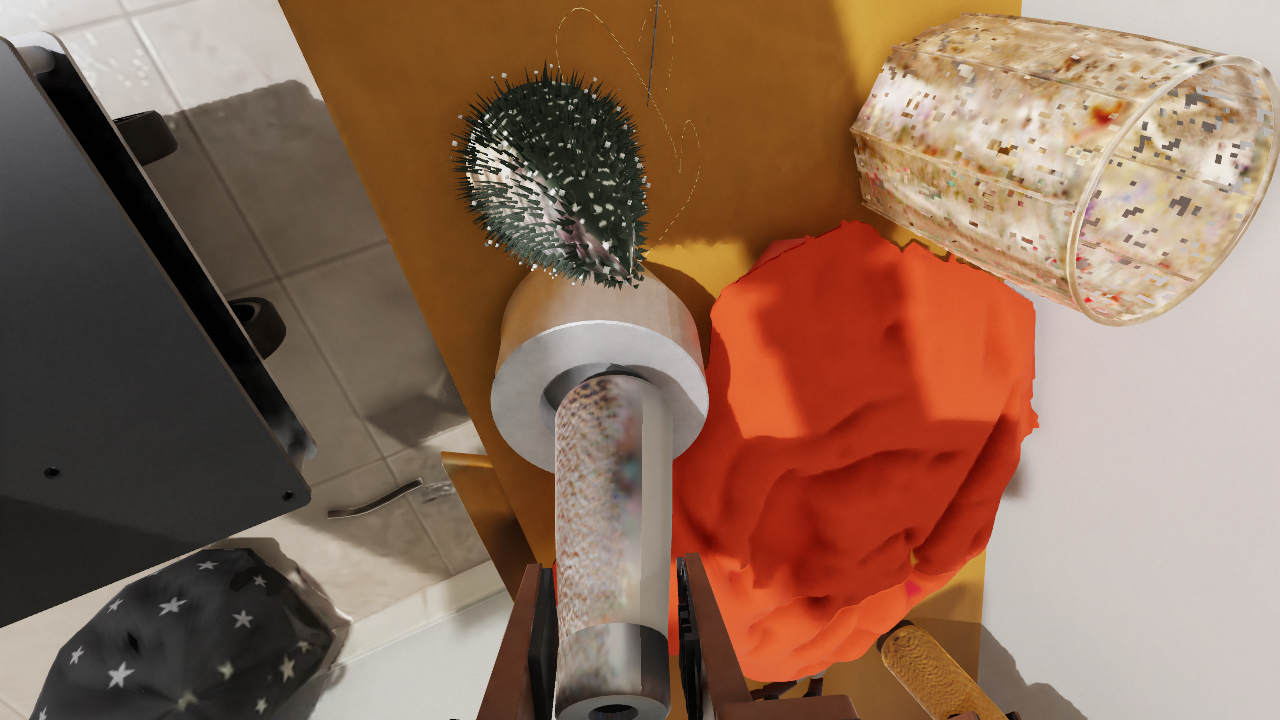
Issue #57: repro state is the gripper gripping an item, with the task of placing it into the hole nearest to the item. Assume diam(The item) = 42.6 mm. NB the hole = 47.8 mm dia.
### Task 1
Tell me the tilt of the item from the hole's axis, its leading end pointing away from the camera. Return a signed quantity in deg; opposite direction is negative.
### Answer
-4
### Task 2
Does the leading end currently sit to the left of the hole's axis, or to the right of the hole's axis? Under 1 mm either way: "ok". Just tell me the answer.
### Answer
Right
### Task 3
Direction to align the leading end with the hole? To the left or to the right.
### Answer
Left
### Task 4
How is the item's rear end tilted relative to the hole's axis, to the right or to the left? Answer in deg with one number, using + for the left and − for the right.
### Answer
0
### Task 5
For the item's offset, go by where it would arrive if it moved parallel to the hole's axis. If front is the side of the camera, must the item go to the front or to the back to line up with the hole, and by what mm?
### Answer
To the back, 10 mm.
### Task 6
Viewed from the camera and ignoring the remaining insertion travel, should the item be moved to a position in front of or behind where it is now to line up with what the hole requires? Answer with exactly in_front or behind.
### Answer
behind
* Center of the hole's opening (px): [600, 409]
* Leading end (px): [614, 400]
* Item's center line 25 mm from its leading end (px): [614, 452]
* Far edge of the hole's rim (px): [600, 452]
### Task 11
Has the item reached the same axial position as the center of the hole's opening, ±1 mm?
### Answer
No
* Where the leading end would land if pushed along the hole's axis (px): [614, 390]
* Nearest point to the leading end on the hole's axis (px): [600, 419]
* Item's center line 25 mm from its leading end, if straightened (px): [614, 448]
